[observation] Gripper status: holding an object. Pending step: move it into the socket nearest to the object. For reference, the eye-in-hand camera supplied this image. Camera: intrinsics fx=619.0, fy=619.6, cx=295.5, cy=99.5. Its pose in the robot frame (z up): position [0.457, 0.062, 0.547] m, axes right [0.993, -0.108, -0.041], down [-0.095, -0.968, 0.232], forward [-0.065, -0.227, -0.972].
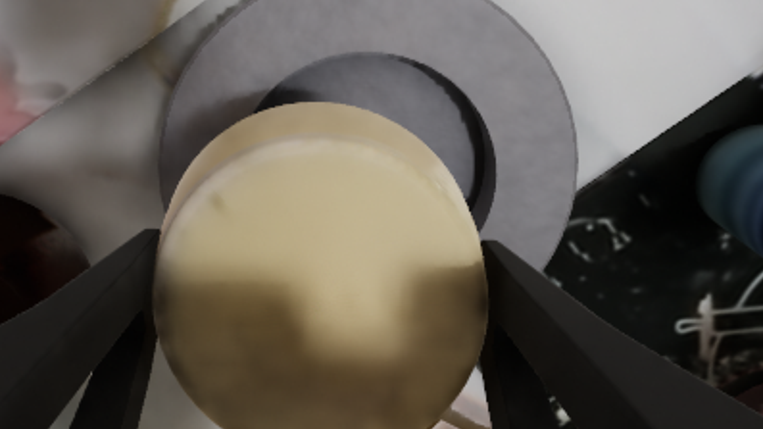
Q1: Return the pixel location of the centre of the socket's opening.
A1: (365, 178)

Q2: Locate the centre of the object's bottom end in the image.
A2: (317, 255)

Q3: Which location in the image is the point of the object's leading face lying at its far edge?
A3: (331, 407)

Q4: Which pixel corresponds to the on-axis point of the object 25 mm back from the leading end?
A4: (317, 300)

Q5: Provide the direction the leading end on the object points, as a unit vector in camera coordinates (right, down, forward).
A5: [0.04, -0.05, 1.00]

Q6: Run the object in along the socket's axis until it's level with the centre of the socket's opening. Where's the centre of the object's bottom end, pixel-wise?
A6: (318, 193)

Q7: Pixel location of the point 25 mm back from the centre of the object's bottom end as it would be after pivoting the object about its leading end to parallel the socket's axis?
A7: (316, 325)

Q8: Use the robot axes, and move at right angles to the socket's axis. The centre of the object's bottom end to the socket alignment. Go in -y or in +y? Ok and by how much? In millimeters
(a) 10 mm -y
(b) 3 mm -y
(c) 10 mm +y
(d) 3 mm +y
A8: d

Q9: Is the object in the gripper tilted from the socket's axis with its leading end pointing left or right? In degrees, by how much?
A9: left, 1°

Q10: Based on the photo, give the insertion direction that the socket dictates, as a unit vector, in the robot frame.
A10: [0.00, 0.00, -1.00]

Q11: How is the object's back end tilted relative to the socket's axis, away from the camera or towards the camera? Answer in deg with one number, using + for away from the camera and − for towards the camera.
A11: -10

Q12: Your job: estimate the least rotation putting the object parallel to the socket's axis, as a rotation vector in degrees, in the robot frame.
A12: [10, -1, 0]

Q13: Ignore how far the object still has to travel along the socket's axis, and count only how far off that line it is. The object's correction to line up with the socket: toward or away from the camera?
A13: Toward

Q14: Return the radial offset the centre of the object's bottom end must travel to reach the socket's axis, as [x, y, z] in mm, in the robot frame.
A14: [12.5, 3.1, 0.0]
